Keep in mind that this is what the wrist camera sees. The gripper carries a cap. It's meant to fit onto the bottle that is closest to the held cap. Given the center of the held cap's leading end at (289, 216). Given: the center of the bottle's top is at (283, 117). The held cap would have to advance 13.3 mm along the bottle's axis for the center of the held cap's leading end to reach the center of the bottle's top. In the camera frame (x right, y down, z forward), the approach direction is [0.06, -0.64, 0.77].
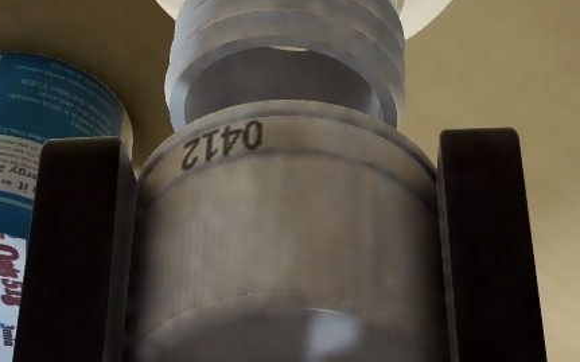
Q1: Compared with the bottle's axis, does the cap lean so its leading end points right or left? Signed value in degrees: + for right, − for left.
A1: -2

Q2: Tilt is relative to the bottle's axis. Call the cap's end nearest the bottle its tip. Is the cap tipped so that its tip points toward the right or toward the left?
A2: Its tip points toward the left.

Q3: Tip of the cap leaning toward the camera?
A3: No
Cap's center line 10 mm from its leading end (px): (288, 295)
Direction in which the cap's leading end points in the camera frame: [0.02, -0.57, 0.82]
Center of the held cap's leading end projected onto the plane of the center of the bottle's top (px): (296, 118)
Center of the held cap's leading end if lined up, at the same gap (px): (274, 215)
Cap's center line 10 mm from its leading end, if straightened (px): (283, 300)
